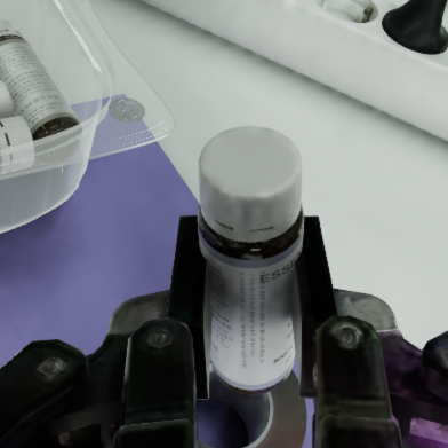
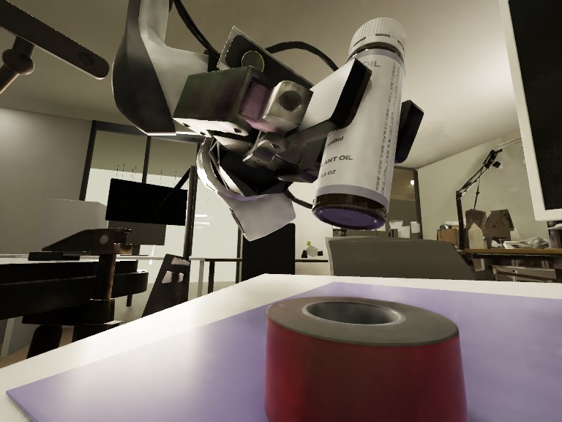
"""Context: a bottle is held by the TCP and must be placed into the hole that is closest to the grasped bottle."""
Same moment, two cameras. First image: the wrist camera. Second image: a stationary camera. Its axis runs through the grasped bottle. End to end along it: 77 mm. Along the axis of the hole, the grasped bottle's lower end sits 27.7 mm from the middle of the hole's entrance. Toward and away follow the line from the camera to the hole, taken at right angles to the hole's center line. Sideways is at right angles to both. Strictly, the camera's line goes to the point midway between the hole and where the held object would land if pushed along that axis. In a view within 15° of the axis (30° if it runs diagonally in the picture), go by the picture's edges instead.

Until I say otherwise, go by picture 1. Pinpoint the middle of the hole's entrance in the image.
(227,404)

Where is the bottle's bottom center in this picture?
(252,356)

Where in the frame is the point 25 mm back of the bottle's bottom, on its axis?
(251,304)

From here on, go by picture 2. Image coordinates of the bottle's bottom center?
(346,220)

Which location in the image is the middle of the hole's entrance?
(350,311)

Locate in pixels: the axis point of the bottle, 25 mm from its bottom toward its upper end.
(358,153)

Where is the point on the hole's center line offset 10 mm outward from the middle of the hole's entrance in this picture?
(348,277)

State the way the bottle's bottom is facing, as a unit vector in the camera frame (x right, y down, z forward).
[-0.24, 0.93, -0.28]

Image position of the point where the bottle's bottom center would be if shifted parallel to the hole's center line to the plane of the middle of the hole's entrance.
(349,311)

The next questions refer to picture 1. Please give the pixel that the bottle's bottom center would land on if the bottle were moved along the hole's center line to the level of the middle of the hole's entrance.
(229,402)

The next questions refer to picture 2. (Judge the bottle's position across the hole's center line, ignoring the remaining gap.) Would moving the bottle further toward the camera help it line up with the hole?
No

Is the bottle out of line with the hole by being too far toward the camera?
Yes

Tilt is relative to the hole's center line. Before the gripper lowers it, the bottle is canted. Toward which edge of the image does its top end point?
Right

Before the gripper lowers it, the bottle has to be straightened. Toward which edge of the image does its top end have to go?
Left

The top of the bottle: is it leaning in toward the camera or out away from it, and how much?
Out away from the camera, 10 degrees

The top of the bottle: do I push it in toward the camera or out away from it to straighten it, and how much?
In toward the camera, 10 degrees
